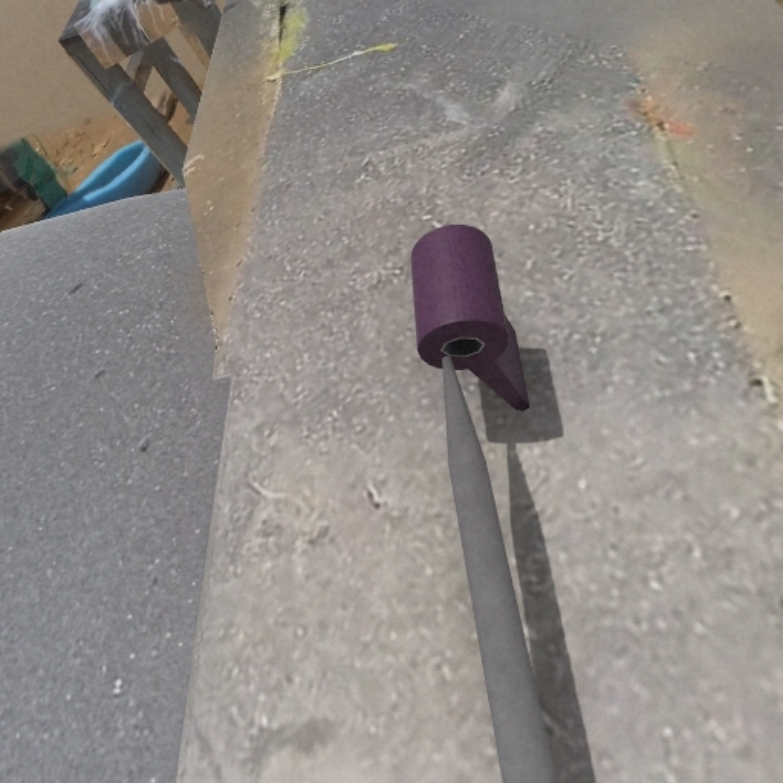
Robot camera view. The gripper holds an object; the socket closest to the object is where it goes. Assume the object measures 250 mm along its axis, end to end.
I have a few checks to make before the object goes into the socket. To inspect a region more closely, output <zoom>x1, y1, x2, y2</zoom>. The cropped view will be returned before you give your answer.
<zoom>350, 300, 510, 460</zoom>
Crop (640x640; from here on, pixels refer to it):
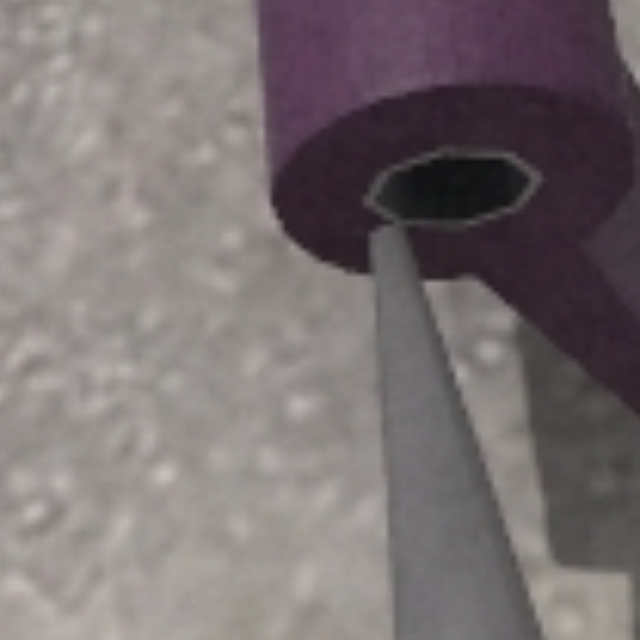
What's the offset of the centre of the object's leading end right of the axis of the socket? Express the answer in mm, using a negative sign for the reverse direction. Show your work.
Leading end at (387, 232), socket at (452, 189)
Gap along the axis ≈ 1.4 mm
Pushed straight in, it lands at (385, 211)
Its miss has a component of 69.6 px left
Scale that way ≈ 17.64 px/mm
Offset = 69.6 / 17.64 = 3.9 mm
So: -3.9
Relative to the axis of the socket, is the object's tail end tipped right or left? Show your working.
Leading end at (387, 232)
20 mm back along its center line: (452, 565)
If it were straight, that would be at (421, 552)
The difference has a component of 28.3 px right
At about 19.0 px/mm, that's 28.3 / 19.0 = 1.5 mm
Its tail end leans asin(1.5 / 20) = 4° that way, so its leading end points left
So: Right
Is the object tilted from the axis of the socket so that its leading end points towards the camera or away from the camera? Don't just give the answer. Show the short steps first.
If it were straight, the object would be seen about 58° from end-on
It's seen about 67° from end-on
Its tail end leans 67 - 58 = 9° away from the camera, so its leading end points towards the camera
So: Towards
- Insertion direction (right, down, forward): [-0.03, -0.88, 0.47]
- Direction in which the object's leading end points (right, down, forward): [-0.13, -0.93, 0.34]
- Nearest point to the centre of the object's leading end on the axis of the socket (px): (455, 210)
